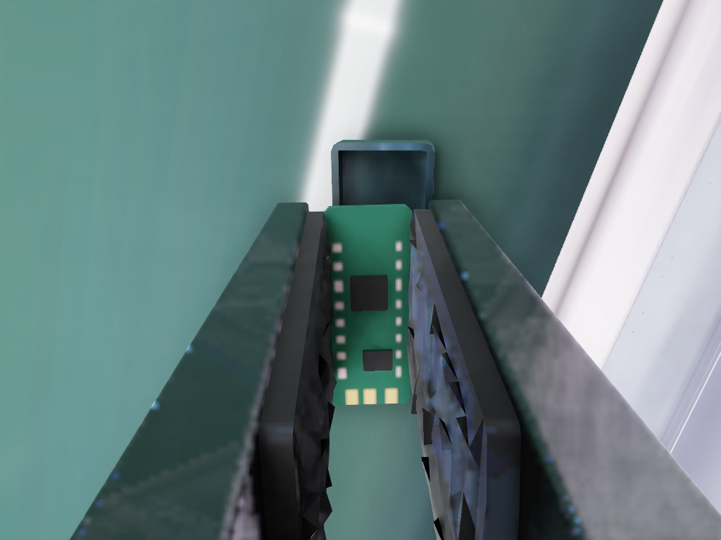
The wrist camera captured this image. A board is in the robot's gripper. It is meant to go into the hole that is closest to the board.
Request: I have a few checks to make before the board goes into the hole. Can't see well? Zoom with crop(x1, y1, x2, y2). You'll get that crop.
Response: crop(170, 60, 550, 440)
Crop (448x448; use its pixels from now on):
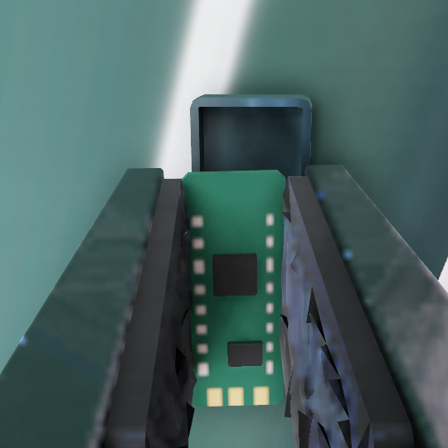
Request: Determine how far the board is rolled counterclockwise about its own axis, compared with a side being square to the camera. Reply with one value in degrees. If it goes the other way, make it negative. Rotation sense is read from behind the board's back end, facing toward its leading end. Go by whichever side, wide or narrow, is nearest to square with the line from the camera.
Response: -2
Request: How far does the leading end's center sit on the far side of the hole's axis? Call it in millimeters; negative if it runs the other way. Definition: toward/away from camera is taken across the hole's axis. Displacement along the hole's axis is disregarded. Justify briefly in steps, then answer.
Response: Leading end at (234, 293), hole at (250, 225)
Gap along the axis ≈ 14.8 mm
Pushed straight in, it lands at (249, 250)
Its miss has a component of 23.4 px away from the camera
Scale that way ≈ 7.16 px/mm
Offset = 23.4 / 7.16 = 3.3 mm
Answer: +3.3
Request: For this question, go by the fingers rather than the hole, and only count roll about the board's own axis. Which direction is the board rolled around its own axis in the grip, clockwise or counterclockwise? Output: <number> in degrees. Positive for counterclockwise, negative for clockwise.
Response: 0
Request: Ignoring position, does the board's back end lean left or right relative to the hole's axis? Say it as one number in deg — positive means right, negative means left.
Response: +10
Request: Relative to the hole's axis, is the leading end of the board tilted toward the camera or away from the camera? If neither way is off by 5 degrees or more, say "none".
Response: none
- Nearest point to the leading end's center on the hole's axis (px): (235, 264)
